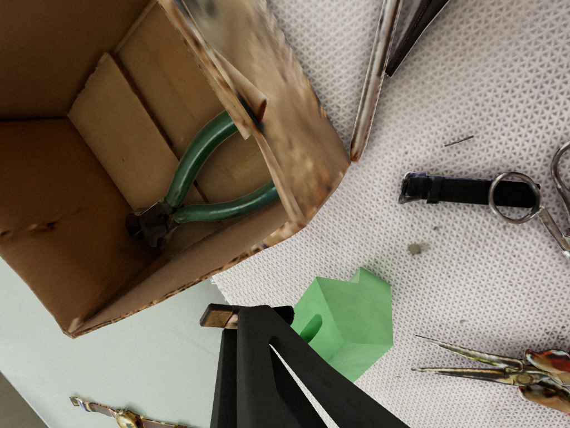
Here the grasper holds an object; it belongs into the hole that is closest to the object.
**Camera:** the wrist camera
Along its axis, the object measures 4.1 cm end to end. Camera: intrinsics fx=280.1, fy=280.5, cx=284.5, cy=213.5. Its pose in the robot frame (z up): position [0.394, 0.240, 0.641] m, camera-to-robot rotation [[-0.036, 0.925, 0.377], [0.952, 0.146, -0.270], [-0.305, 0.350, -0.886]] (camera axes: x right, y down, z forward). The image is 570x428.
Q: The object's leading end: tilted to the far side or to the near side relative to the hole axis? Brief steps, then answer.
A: If it were straight, the object would be seen about 59° from end-on
It's seen about 56° from end-on
Its tail end leans 59 - 56 = 3° to the near side, so its leading end points to the far side
Answer: far side
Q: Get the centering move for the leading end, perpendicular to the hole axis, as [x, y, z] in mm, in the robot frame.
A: [6.6, -4.0, -1.0]
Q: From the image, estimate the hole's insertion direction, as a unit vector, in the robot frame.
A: [0.36, 0.74, -0.57]
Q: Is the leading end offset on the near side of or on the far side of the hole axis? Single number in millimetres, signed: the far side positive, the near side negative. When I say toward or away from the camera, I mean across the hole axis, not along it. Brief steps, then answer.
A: Leading end at (290, 321), hole at (310, 331)
Gap along the axis ≈ 16.3 mm
Pushed straight in, it lands at (318, 324)
Its miss has a component of 8.1 px to the near side
Scale that way ≈ 1.17 px/mm
Offset = 8.1 / 1.17 = 6.9 mm
Answer: -6.9
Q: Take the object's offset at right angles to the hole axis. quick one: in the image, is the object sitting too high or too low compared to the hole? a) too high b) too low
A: a
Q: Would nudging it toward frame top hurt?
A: Yes
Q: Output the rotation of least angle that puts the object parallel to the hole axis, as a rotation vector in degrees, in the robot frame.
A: [3, 0, 2]
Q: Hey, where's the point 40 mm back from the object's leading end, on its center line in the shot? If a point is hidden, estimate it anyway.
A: (206, 315)
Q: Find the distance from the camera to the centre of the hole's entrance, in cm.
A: 15.4 cm
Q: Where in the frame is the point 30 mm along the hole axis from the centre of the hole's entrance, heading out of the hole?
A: (256, 327)
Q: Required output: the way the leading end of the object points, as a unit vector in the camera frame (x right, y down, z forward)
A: [0.84, 0.25, 0.49]
